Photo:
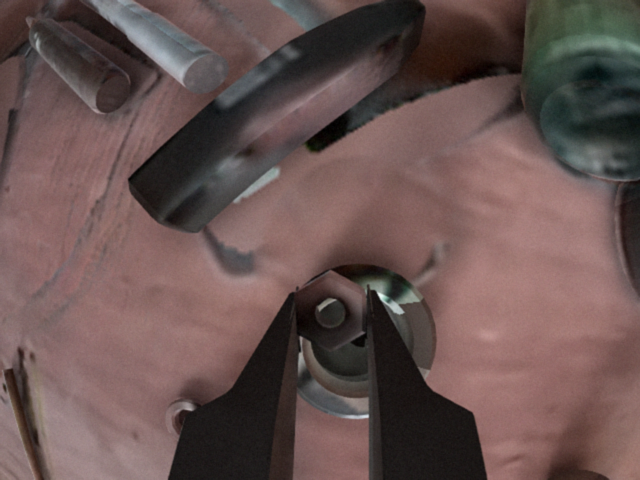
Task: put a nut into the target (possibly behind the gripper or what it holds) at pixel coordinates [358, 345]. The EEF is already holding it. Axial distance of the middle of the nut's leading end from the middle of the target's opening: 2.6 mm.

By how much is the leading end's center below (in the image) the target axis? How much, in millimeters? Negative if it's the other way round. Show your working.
Leading end at (331, 305), target at (358, 345)
Gap along the axis ≈ 2.6 mm
Pushed straight in, it lands at (331, 304)
Its miss has a component of 40.5 px up in the image
Scale that way ≈ 4.31 px/mm
Offset = 40.5 / 4.31 = 9.4 mm
Answer: -9.4
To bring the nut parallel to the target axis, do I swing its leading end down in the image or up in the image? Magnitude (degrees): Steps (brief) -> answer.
Leading end at (331, 305)
10 mm back along its center line: (330, 314)
If it were straight, that would be at (329, 308)
The difference has a component of 6.1 px down in the image
At about 5.19 px/mm, that's 6.1 / 5.19 = 1.2 mm
Its tail end leans asin(1.2 / 10) = 7° that way, so its leading end points up in the image
Answer: 7° down
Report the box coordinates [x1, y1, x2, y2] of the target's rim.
[303, 290, 412, 396]
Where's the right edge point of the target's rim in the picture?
(413, 343)
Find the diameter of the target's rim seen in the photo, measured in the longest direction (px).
110
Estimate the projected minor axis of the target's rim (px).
105
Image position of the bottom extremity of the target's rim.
(358, 397)
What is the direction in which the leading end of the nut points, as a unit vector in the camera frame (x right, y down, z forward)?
[0.06, 0.03, 1.00]
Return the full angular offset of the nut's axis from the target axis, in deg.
7
